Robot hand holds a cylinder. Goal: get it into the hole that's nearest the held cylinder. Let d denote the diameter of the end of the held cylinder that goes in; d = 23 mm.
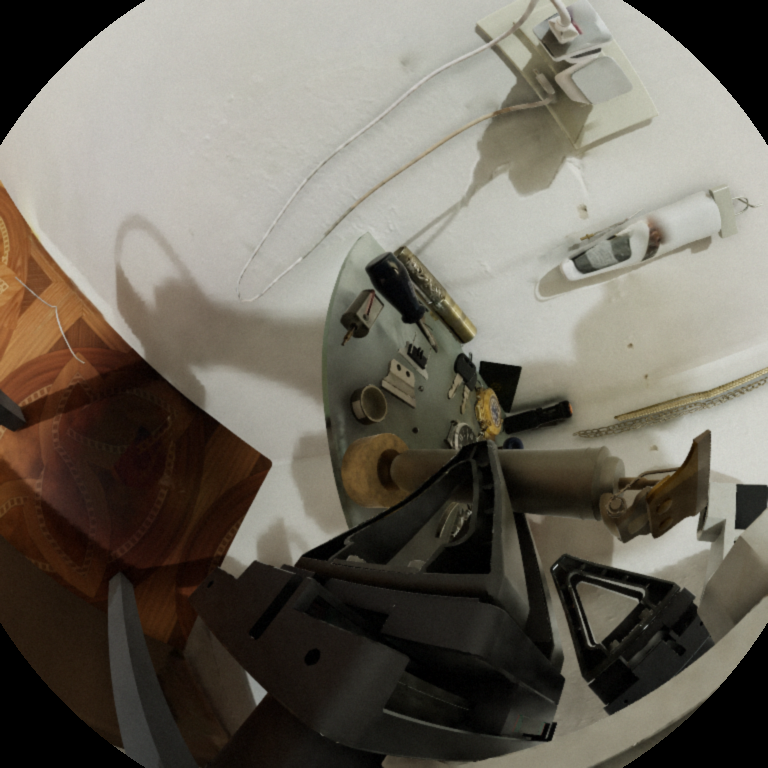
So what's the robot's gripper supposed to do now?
Swing the cylinder's tail end 8 deg toward the top of the picture and 16 deg to the far side, pivoting on its leading end. Shift the cylinder 0.6 mm toward the top of the picture and 2.9 mm to the near side. Then slide it straight in.
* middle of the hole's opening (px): (392, 470)
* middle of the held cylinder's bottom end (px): (404, 469)
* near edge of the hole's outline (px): (377, 471)
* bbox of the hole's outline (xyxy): [377, 448, 406, 491]
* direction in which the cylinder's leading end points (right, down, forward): [-0.53, 0.15, 0.83]
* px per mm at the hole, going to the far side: 1.2
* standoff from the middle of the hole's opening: 6.2 mm
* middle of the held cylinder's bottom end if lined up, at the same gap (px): (401, 469)
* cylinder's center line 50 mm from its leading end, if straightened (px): (490, 457)
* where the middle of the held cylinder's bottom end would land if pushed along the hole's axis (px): (395, 470)
